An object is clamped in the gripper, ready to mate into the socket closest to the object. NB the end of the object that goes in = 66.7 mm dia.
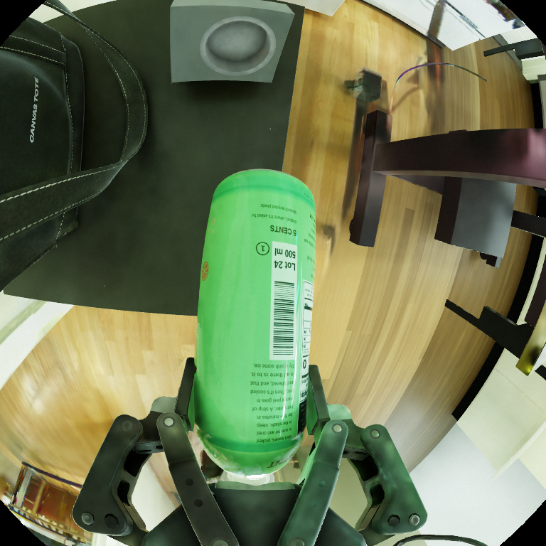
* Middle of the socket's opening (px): (238, 47)
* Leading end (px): (264, 193)
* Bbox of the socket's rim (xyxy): [205, 20, 270, 71]
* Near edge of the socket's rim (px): (232, 20)
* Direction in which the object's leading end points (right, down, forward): [0.05, -0.97, 0.22]
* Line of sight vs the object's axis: 58.7°
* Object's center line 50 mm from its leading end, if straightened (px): (277, 266)
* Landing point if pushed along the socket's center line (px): (238, 58)
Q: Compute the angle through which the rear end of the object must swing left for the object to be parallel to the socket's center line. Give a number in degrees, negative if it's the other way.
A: -12.6
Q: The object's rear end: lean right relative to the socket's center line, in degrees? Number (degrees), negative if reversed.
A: -12.6
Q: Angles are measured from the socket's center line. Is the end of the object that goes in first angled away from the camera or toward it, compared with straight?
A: away
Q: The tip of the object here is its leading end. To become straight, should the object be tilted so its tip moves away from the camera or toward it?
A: It should be tilted so its tip moves toward the camera.
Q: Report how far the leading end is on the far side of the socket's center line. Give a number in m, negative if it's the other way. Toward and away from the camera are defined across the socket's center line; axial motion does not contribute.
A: +0.015
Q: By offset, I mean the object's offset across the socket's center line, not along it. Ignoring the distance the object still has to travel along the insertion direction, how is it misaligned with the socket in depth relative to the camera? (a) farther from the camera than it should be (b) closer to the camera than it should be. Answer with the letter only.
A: a
